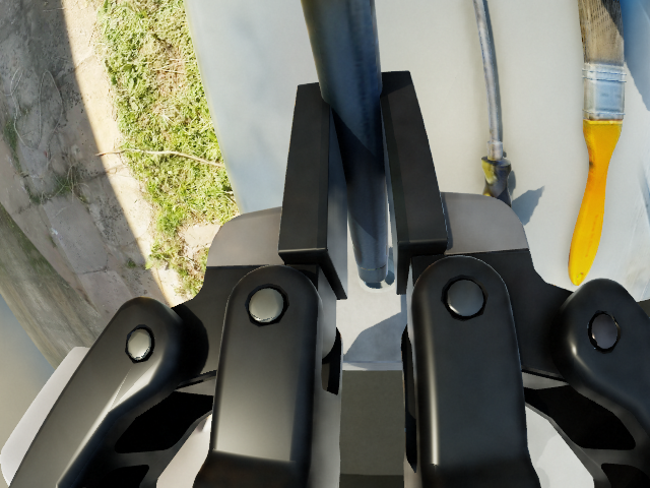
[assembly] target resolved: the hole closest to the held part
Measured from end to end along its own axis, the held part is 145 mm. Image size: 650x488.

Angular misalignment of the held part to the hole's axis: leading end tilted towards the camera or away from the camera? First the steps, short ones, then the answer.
Leading end at [373, 270]
50 mm back along its center line: [363, 174]
If it were straight, that would be at [350, 188]
The difference has a component of 10.3 px away from the camera
At about 3.38 px/mm, that's 10.3 / 3.38 = 3.0 mm
Its tail end leans asin(3.0 / 50) = 3° that way, so its leading end points towards the camera
Answer: towards
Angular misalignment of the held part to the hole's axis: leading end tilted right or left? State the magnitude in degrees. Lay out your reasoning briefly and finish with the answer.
Leading end at [373, 270]
50 mm back along its center line: [363, 174]
If it were straight, that would be at [350, 188]
The difference has a component of 15.7 px right
At about 4.31 px/mm, that's 15.7 / 4.31 = 3.6 mm
Its tail end leans asin(3.6 / 50) = 4° that way, so its leading end points left
Answer: left, 4°
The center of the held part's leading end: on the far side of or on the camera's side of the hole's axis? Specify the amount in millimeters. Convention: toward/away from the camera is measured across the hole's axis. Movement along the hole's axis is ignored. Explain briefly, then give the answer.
Leading end at [373, 270], hole at [378, 272]
Gap along the axis ≈ 3.3 mm
Pushed straight in, it lands at [373, 273]
Its miss has a component of 0.2 px towards the camera
Scale that way ≈ 2.51 px/mm
Offset = 0.2 / 2.51 = 0.1 mm
Answer: camera's side, 0.1 mm
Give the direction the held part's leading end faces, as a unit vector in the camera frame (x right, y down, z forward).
[0.17, 0.51, 0.84]
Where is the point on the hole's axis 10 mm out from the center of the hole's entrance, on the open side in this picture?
[376, 261]
